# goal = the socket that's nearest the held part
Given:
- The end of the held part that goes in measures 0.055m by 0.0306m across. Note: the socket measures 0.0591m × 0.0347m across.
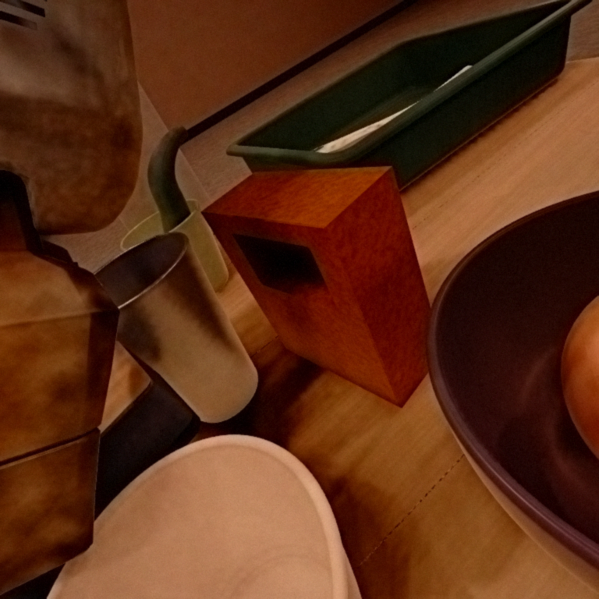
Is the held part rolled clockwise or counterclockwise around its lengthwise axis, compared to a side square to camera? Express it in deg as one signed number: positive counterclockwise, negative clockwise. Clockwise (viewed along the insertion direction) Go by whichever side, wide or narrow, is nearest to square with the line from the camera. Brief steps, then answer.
Across its leading end, its midline runs from (131, 356) to (179, 395)
Square to the camera, that would run from (130, 352) to (183, 399)
So it's rolled about 30° clockwise
Final answer: -30
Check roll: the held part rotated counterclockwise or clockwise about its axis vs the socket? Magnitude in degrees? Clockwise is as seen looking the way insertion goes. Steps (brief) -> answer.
Across its leading end, its midline runs from (131, 356) to (179, 395)
Matched to the socket, that would run from (131, 356) to (179, 394)
So it's rolled about 1° counterclockwise
Final answer: 1 degree counterclockwise
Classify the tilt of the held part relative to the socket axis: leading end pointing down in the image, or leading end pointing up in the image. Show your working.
Leading end at (157, 376)
20 mm back along its center line: (120, 414)
If it were straight, that would be at (117, 412)
The difference has a component of 3.3 px down in the image
At about 2.46 px/mm, that's 3.3 / 2.46 = 1.3 mm
Its rear end leans asin(1.3 / 20) = 4° that way, so its leading end points up in the image
Final answer: Up
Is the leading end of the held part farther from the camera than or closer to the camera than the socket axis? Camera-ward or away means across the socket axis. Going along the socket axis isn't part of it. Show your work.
Leading end at (157, 376), socket at (281, 269)
Gap along the axis ≈ 71.6 mm
Pushed straight in, it lands at (272, 272)
Its miss has a component of 9.2 px farther from the camera
Scale that way ≈ 0.8 px/mm
Offset = 9.2 / 0.8 = 11.5 mm
Final answer: Farther
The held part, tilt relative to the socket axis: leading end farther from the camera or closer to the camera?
Closer
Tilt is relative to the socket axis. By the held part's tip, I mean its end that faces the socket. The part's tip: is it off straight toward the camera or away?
Toward, by 3°.
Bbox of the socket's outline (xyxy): [231, 232, 338, 310]
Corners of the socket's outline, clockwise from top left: (231, 232), (308, 247), (338, 310), (262, 284)
